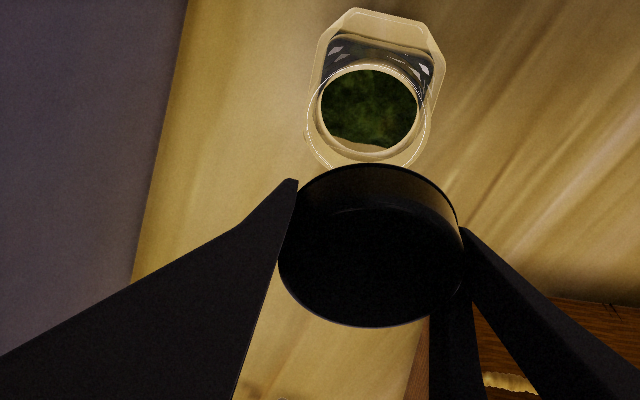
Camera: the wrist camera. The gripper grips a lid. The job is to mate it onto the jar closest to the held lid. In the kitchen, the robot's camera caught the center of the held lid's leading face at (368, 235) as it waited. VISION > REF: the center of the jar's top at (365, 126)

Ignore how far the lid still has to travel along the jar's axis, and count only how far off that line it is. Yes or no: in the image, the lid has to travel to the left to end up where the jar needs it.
Yes
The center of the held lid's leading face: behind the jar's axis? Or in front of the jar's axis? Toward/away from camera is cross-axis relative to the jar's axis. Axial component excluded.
behind
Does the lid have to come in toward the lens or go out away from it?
in
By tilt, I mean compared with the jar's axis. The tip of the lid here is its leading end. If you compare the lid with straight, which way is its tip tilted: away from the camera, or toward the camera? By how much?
Toward the camera, 6 degrees
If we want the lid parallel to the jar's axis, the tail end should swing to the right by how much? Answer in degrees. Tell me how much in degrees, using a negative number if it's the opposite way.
-4
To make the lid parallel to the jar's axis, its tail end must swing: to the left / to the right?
left
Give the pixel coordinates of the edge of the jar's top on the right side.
(431, 132)
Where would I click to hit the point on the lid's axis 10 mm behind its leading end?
(369, 264)
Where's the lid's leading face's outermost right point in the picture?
(455, 241)
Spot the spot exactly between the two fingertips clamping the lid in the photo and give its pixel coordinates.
(370, 220)
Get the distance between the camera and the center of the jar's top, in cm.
11.8 cm
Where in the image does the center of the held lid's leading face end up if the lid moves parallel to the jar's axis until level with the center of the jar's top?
(372, 183)
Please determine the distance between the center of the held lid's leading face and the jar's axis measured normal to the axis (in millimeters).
18.9 mm
